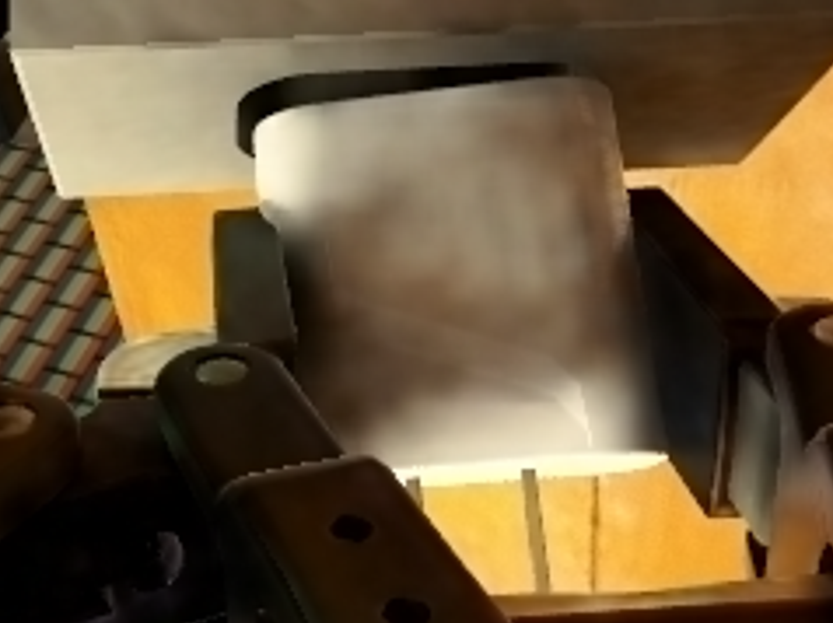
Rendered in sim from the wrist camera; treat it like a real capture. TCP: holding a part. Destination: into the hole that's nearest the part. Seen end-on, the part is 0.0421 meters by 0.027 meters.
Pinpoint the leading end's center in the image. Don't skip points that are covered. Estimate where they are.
(429, 127)
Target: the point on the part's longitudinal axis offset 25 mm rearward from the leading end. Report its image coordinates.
(453, 329)
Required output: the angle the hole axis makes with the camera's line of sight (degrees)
67
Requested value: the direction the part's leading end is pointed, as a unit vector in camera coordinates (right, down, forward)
[-0.06, -0.95, 0.32]
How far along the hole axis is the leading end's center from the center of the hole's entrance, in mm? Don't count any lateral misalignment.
1.5 mm
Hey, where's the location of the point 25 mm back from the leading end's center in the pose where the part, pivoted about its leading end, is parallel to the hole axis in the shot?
(453, 326)
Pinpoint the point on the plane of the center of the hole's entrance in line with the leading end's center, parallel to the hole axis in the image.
(428, 115)
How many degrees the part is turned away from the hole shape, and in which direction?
10° counterclockwise
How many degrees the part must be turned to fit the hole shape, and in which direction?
10° clockwise
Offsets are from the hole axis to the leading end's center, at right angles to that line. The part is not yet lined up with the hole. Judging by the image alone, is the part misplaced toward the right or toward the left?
Toward the right
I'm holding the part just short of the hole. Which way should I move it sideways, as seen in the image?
Left.
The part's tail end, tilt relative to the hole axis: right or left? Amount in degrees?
0 degrees
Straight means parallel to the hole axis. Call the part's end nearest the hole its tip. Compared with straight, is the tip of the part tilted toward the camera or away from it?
The tip is tilted 4° toward the camera.
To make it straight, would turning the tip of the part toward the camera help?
No
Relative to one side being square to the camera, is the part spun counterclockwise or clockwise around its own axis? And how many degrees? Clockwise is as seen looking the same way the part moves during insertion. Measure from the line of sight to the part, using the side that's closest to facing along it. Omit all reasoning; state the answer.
0 degrees
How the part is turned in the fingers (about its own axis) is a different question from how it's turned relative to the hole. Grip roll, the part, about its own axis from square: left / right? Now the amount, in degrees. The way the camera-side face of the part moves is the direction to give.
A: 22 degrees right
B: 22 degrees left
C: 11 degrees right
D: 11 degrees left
D
